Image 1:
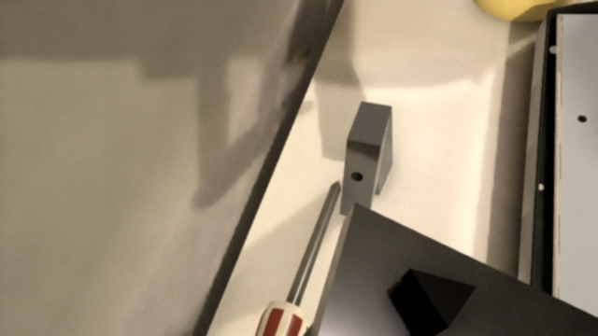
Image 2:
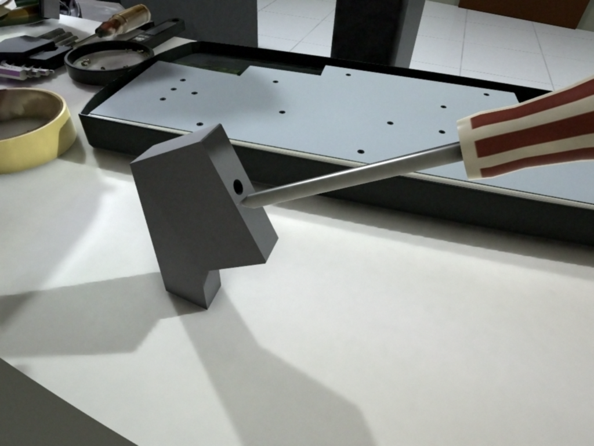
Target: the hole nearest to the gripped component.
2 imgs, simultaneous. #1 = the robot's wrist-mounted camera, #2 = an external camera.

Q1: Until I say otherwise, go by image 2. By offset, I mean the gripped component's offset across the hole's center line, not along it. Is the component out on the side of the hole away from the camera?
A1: No
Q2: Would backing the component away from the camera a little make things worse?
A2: No
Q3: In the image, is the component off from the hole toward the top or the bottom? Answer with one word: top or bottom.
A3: bottom
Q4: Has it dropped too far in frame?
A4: Yes
